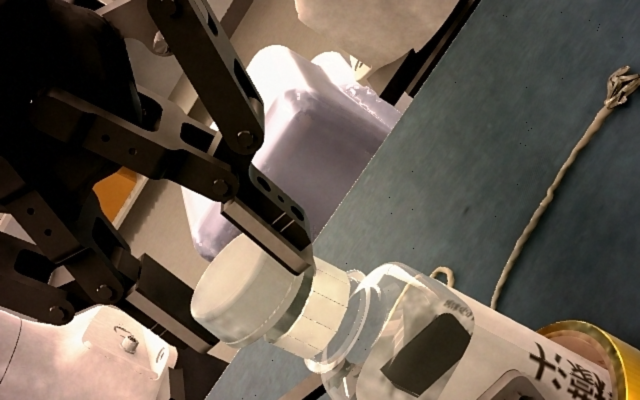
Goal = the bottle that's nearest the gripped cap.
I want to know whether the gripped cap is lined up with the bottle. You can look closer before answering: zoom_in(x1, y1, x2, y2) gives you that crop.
zoom_in(170, 200, 370, 400)
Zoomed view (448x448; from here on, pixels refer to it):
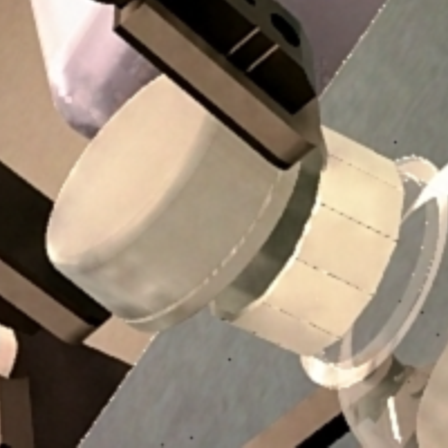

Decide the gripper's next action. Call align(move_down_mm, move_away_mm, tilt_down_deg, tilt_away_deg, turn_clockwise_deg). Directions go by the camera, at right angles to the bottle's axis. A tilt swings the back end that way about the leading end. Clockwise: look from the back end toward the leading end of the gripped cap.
align(-4.6, -4.4, 12, 2, 0)
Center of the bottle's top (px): (264, 219)
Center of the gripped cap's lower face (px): (211, 226)
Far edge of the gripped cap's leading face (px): (168, 203)
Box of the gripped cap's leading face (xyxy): [124, 123, 302, 334]
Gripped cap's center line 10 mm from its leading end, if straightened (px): (158, 200)
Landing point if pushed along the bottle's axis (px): (242, 241)
